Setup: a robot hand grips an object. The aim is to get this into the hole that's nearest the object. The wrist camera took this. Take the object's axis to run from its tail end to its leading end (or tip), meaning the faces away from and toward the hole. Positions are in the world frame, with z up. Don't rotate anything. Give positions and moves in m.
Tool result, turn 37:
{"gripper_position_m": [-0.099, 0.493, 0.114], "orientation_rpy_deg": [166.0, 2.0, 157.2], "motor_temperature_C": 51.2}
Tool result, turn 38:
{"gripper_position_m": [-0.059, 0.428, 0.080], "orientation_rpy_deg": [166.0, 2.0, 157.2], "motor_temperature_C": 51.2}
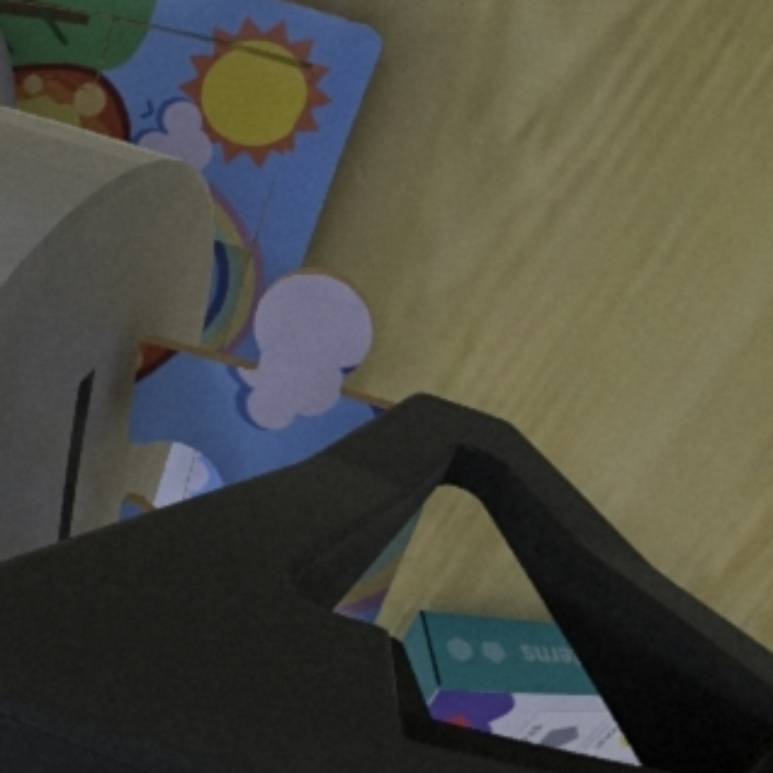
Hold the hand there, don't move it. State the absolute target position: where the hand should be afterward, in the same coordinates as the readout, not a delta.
[-0.059, 0.428, 0.080]
